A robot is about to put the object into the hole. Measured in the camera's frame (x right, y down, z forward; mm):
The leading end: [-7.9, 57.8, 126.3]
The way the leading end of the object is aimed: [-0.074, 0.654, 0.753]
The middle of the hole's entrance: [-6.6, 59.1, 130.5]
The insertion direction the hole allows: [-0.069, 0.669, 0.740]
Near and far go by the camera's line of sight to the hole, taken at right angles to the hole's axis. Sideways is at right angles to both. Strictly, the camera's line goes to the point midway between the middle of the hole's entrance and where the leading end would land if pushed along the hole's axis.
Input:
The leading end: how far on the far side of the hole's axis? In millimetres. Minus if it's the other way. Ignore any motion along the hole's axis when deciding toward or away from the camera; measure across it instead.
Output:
-1.9
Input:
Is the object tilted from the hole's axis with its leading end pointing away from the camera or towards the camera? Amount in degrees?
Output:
Away, 1.1 degrees
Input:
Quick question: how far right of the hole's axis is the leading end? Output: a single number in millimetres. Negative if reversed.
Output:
-1.5
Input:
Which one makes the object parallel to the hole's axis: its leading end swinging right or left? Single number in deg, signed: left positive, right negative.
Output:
-0.3
